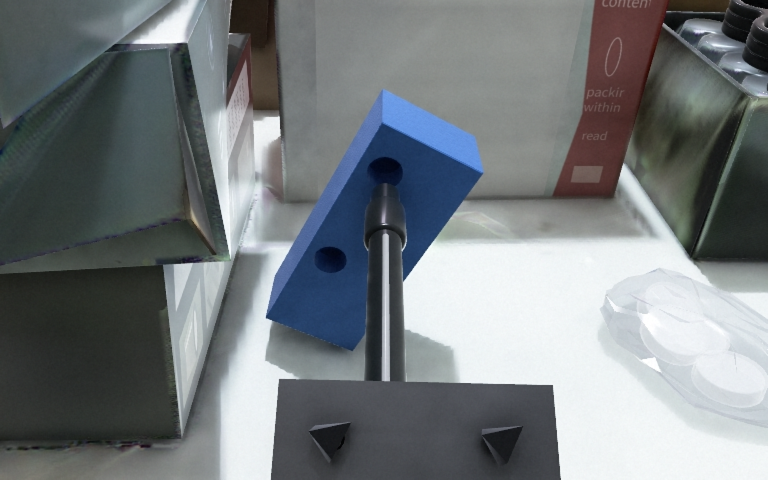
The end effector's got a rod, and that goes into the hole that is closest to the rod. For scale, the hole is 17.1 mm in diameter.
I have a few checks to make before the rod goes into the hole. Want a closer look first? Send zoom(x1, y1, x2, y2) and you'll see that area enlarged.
zoom(340, 140, 470, 270)
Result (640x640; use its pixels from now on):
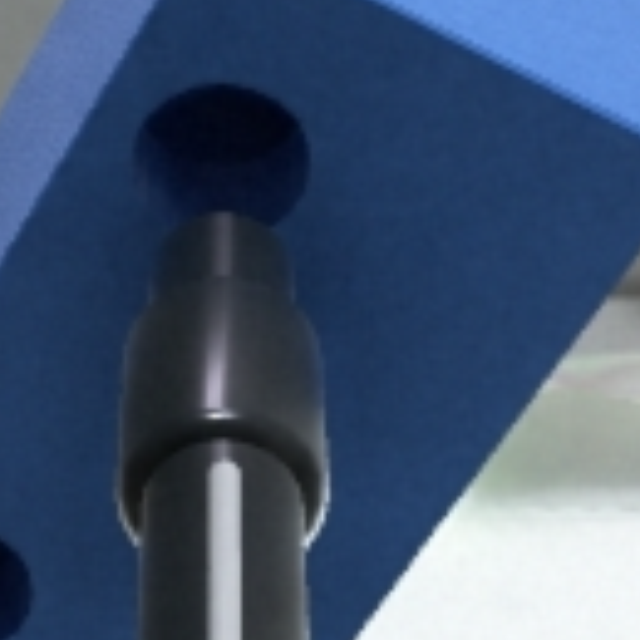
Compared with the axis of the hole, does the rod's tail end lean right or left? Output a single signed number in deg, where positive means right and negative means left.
0.0
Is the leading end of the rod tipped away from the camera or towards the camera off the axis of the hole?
away
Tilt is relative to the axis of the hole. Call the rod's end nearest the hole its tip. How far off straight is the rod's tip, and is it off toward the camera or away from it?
1.7°, away from the camera
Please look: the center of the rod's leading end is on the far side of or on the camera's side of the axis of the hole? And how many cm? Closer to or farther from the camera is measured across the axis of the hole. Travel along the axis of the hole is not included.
0.64 cm to the far side
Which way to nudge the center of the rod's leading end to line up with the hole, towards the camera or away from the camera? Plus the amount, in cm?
0.64 cm towards
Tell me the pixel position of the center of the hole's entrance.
[220, 163]
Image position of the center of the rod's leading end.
[222, 268]
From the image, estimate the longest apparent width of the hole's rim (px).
179
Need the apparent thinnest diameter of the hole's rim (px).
155
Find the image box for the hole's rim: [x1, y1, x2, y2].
[131, 85, 309, 239]
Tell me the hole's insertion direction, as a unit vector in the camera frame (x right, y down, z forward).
[0.00, -0.59, 0.81]
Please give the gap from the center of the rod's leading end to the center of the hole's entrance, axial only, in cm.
0.85
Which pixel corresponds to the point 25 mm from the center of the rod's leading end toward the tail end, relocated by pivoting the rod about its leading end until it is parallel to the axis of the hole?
[222, 418]
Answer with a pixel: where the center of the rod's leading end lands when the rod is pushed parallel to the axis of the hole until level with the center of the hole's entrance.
[222, 221]
